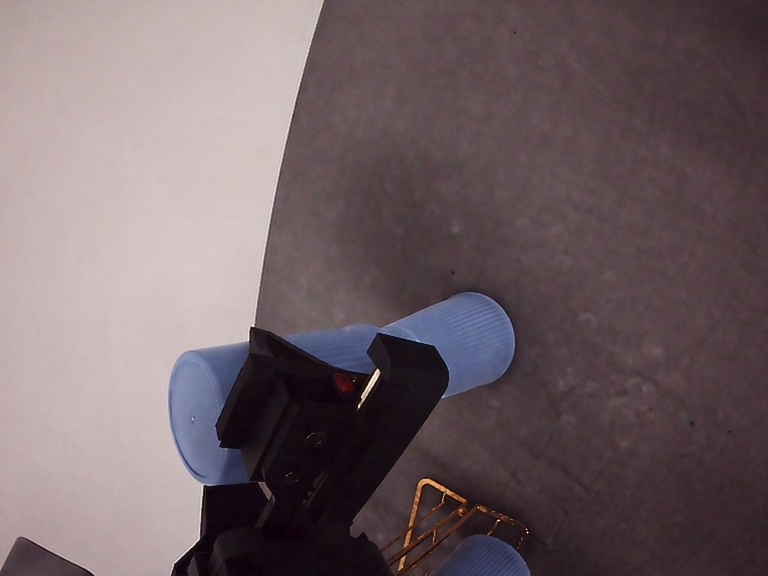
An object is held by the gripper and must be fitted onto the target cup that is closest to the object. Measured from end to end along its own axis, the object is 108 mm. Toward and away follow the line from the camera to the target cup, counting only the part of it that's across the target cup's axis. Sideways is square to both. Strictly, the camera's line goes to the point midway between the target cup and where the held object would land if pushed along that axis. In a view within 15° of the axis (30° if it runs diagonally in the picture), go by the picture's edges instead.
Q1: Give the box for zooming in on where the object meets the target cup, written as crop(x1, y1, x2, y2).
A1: crop(80, 166, 490, 576)
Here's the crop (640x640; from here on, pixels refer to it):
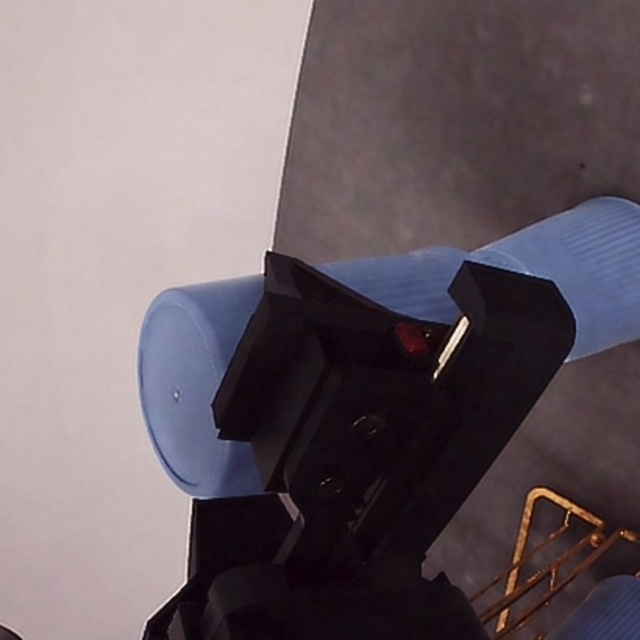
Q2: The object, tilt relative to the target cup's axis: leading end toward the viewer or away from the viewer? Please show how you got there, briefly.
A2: If it were straight, the object would be seen about 48° from end-on
It's seen about 41° from end-on
Its tail end leans 48 - 41 = 7° toward the viewer, so its leading end points away from the viewer
Answer: Away
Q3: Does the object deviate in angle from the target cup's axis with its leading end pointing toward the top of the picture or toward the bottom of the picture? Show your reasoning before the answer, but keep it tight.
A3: Leading end at (439, 356)
50 mm back along its center line: (338, 373)
If it were straight, that would be at (333, 394)
The difference has a component of 19.0 px toward the top of the picture
At about 3.08 px/mm, that's 19.0 / 3.08 = 6.2 mm
Its tail end leans asin(6.2 / 50) = 7° that way, so its leading end points toward the bottom of the picture
Answer: Down
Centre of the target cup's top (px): (491, 315)
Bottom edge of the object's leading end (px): (470, 462)
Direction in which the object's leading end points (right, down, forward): [0.60, 0.09, 0.79]
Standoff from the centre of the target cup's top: 38.4 mm
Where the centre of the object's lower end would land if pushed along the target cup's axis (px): (502, 332)
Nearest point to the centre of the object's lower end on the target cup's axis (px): (428, 337)
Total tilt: 10°
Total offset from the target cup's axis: 8.8 mm
